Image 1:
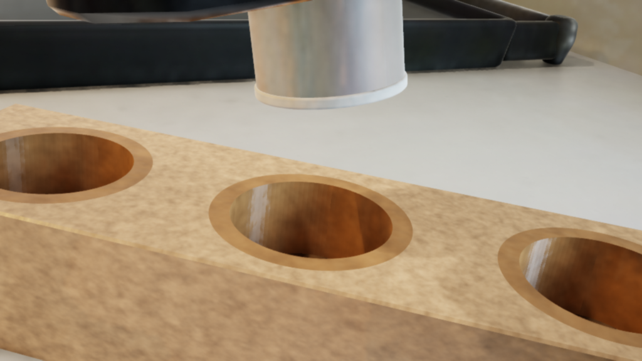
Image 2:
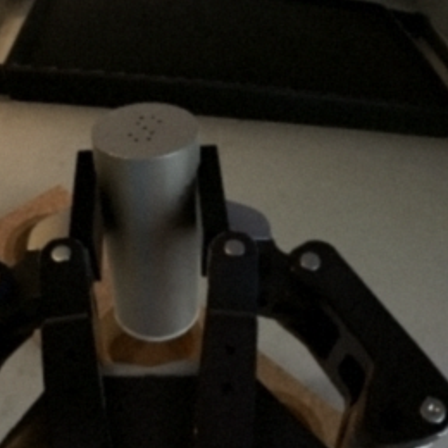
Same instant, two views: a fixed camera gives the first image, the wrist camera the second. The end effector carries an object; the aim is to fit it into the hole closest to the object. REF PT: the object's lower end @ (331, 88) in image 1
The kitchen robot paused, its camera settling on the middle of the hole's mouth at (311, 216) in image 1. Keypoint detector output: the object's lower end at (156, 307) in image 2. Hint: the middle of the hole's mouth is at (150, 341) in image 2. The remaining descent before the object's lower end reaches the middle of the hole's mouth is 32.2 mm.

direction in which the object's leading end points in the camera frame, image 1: [0.08, 0.93, 0.36]
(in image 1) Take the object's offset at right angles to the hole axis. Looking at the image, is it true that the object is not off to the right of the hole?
No
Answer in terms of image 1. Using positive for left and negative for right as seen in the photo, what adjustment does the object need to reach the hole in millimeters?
+0.9 mm
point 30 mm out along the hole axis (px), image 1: (326, 95)
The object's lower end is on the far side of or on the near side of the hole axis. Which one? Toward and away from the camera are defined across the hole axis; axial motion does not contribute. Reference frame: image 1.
near side
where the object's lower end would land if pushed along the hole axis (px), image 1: (315, 220)
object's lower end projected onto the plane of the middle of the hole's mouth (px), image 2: (149, 345)
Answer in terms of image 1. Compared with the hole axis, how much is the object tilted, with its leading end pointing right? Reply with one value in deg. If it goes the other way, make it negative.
11.1
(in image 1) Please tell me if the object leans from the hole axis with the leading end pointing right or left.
right
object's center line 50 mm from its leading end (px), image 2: (149, 208)
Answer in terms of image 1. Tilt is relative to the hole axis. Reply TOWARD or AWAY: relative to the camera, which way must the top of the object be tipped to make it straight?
TOWARD
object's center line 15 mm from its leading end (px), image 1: (325, 18)
